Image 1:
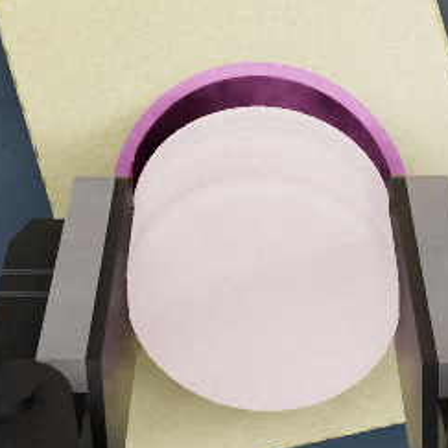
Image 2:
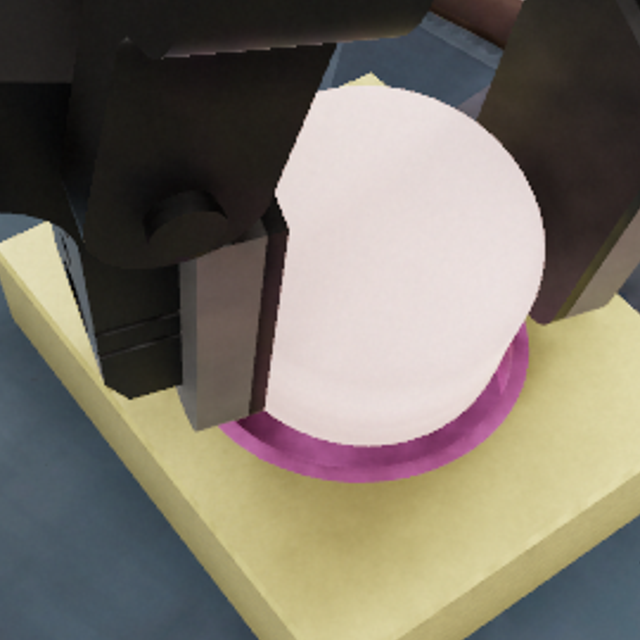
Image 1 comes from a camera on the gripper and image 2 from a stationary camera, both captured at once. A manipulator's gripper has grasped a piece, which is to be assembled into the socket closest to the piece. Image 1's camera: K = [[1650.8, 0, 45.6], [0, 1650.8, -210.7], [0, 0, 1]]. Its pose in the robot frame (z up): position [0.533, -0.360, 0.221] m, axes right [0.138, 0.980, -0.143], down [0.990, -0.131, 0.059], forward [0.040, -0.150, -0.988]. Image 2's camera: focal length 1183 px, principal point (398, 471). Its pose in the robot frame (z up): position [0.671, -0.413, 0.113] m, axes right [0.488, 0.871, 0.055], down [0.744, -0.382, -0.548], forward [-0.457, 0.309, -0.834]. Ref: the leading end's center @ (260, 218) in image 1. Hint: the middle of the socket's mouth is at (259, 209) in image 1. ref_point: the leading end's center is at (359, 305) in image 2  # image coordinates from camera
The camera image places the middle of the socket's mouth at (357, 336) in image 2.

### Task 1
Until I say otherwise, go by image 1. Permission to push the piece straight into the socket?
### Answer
Not yet. Tilt the piece's back end 16 degrees toward the camera, pivoting on its leading end. Then guide it straight in.
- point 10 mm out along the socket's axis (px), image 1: (258, 234)
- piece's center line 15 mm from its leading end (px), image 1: (261, 292)
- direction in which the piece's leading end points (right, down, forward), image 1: [0.12, -0.33, 0.94]
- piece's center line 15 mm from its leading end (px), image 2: (381, 233)
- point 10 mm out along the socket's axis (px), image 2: (359, 274)
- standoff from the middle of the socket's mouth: 0.005 m
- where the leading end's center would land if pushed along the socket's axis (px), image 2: (358, 334)
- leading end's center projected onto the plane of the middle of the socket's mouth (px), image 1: (261, 206)
